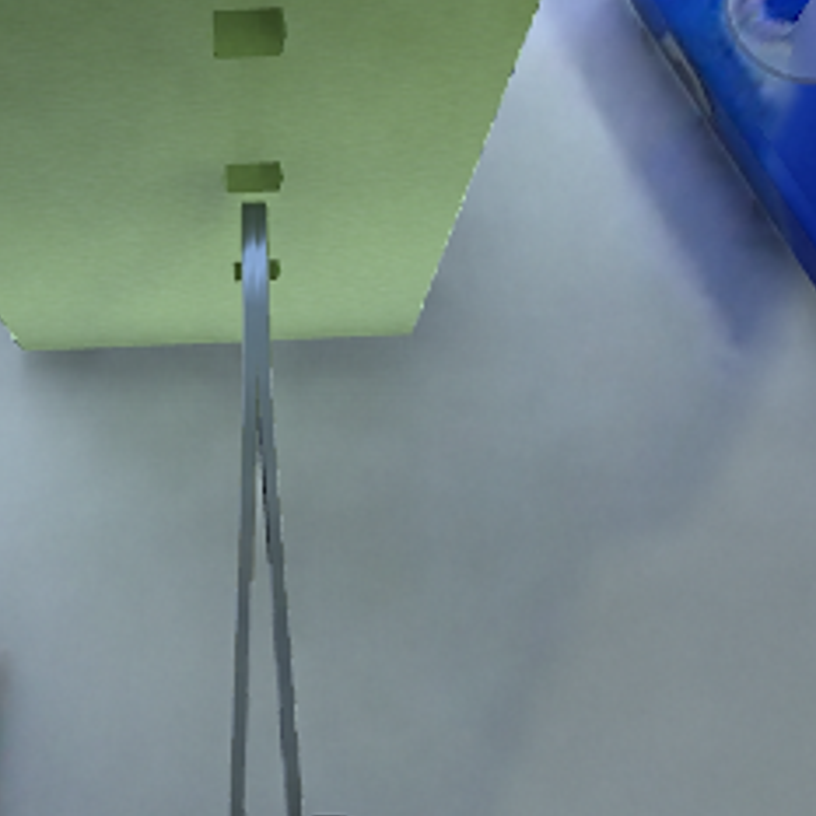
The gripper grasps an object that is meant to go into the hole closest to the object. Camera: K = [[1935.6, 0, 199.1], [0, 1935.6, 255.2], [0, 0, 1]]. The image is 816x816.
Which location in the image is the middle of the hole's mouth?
(252, 178)
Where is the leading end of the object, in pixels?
(253, 207)
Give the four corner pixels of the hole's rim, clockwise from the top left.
(220, 164), (283, 161), (282, 191), (223, 194)
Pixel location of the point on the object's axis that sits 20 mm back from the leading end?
(258, 432)
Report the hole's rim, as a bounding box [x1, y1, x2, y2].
[220, 161, 283, 194]
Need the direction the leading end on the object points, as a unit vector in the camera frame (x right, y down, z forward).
[-0.01, -0.94, 0.35]
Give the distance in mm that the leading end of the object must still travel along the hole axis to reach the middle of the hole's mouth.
3.1 mm
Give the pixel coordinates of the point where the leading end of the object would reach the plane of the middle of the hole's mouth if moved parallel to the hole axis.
(252, 172)
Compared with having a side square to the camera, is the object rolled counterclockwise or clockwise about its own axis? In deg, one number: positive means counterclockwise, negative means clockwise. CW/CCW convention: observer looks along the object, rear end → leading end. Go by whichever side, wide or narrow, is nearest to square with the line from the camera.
0
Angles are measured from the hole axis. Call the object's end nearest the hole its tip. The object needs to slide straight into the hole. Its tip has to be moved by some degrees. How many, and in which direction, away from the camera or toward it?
8 degrees, toward the camera.
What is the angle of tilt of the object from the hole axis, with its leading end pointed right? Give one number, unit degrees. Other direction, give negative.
1
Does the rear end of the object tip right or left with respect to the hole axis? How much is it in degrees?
1° left
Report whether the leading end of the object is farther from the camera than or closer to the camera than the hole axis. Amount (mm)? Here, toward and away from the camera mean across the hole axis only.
1.8 mm closer
